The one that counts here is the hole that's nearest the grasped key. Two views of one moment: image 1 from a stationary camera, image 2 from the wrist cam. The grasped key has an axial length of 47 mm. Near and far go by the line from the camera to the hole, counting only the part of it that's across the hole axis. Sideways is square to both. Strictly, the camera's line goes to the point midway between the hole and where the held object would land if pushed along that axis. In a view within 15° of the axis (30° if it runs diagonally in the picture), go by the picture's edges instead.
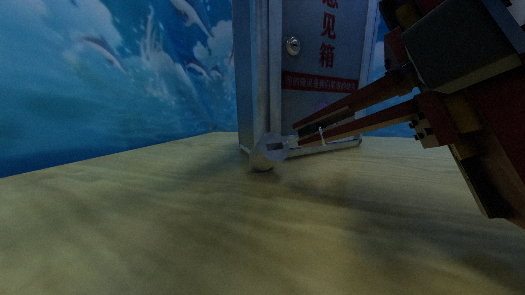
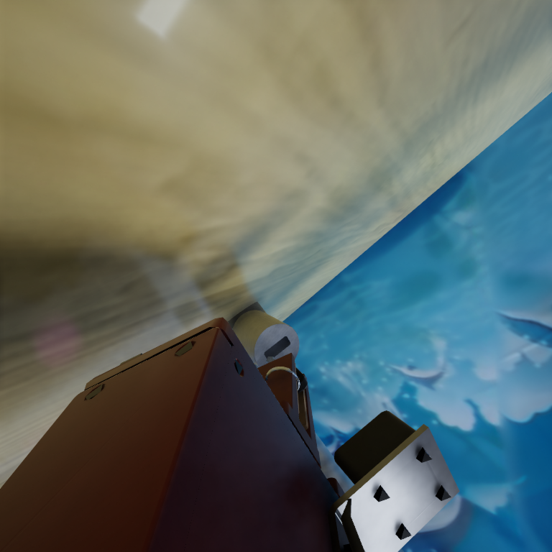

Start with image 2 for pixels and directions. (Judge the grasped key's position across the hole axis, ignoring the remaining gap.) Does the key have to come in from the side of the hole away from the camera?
No
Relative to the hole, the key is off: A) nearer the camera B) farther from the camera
A
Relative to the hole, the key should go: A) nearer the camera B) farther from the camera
B
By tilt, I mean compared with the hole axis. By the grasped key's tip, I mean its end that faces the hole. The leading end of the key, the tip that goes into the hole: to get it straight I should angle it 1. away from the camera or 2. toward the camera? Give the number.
2
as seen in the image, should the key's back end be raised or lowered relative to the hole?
it should be raised.
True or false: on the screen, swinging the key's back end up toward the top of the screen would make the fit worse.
False
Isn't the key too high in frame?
No
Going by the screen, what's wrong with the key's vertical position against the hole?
It's low
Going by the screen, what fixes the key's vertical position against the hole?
Bring it higher
